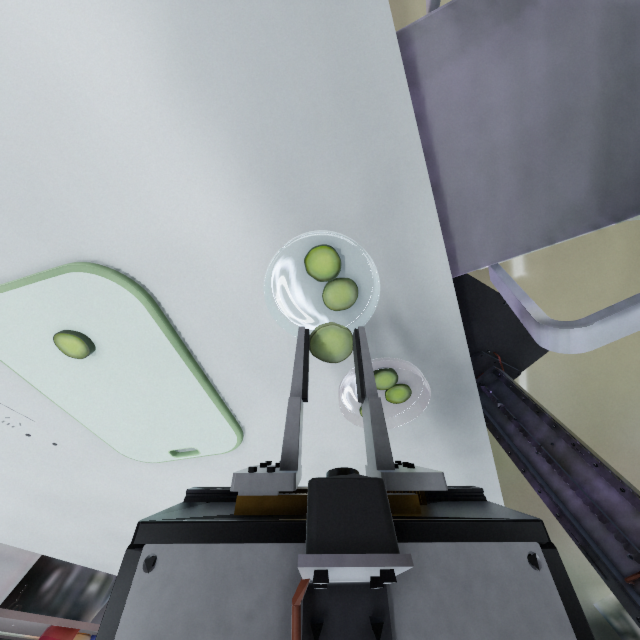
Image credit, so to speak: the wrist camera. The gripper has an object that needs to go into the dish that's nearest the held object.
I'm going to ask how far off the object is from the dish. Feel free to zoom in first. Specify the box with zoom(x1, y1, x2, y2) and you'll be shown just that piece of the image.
zoom(210, 170, 420, 380)
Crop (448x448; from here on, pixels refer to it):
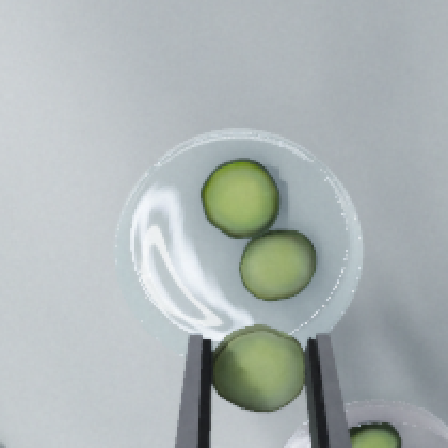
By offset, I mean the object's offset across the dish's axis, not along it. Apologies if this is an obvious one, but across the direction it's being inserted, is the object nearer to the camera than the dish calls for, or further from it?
further
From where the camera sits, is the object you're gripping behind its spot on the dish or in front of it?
Behind
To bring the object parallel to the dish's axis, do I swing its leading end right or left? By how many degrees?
1° right
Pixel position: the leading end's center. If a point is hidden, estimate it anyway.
[256, 365]
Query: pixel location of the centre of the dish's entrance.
[238, 267]
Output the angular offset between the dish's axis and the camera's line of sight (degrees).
21
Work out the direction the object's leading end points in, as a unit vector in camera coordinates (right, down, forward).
[-0.01, -0.31, 0.95]
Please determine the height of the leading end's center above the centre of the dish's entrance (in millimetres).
37.2
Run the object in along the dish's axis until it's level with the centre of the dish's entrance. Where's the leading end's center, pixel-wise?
[253, 314]
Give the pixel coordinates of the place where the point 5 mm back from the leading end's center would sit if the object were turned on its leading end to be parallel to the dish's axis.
[257, 373]
